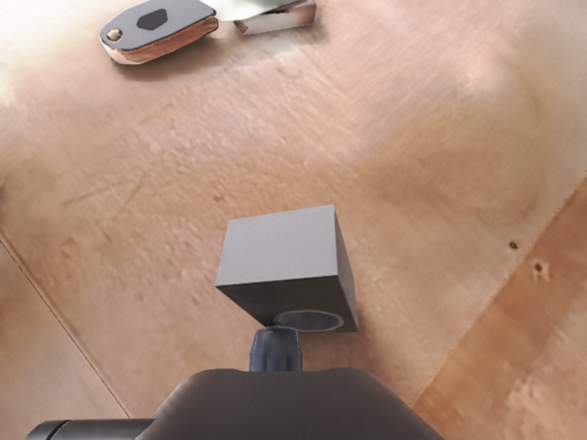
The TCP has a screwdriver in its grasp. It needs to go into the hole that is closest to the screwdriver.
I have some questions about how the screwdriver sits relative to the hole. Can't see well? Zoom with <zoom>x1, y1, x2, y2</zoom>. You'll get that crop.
<zoom>210, 240, 410, 440</zoom>
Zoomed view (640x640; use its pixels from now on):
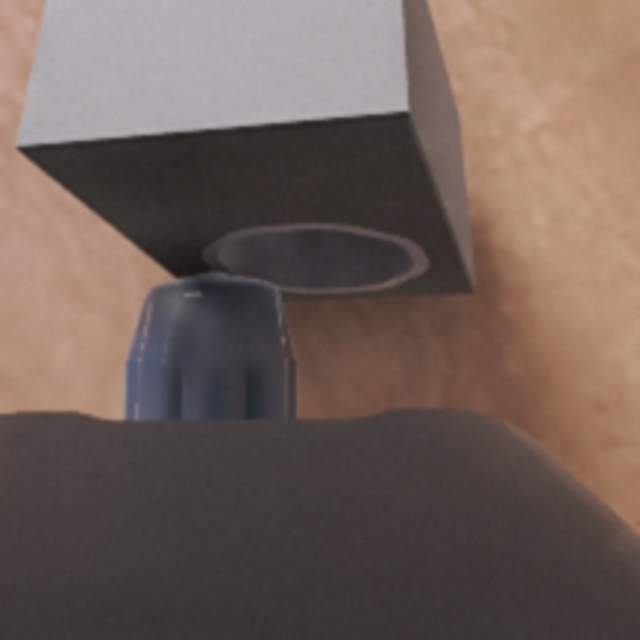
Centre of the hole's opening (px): (315, 261)
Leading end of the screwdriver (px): (213, 271)
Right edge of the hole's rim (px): (413, 265)
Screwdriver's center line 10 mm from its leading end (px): (212, 335)
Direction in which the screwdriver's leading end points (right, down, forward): [0.00, -0.94, 0.35]
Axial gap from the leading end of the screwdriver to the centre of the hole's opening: 0.0020 m

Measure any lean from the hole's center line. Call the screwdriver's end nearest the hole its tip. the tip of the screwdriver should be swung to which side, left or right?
right

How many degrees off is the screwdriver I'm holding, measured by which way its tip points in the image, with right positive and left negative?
-2°

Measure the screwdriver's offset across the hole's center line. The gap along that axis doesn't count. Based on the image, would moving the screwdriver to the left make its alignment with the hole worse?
Yes

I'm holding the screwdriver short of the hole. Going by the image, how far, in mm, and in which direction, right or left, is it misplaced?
17.3 mm, left

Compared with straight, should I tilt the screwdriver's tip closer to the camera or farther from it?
Farther from the camera.

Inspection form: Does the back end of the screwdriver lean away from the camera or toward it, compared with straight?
The back end leans 16° away from the camera.
